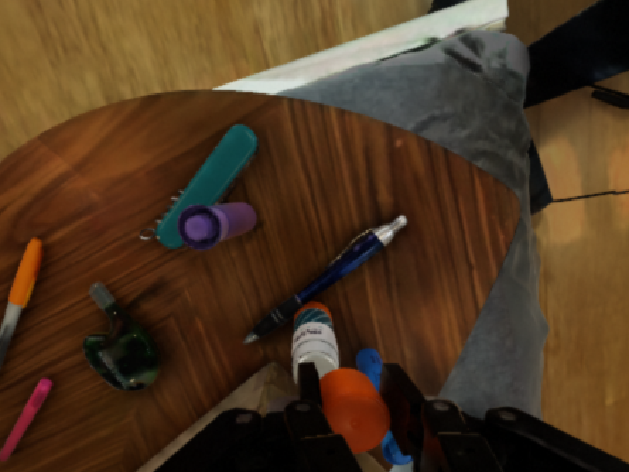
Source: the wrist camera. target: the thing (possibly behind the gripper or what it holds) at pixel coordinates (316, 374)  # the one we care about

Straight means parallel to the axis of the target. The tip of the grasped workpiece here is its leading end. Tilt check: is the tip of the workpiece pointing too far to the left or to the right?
left
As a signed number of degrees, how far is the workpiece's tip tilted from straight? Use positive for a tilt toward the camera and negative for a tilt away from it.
-4°
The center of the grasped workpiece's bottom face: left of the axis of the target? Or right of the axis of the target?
Right
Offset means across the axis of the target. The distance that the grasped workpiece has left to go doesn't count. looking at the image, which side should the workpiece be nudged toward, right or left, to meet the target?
left
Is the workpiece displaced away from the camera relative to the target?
No
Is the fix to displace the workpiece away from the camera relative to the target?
Yes
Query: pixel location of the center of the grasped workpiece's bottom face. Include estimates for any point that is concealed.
(343, 397)
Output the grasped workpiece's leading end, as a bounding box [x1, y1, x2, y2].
[312, 367, 374, 424]
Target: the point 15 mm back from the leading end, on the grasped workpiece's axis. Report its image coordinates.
(349, 411)
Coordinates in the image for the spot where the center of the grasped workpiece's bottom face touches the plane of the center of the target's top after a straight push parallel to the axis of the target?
(339, 369)
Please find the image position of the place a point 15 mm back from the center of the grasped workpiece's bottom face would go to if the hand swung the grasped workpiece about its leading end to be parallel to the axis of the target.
(346, 414)
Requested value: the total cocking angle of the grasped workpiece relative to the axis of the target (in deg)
6
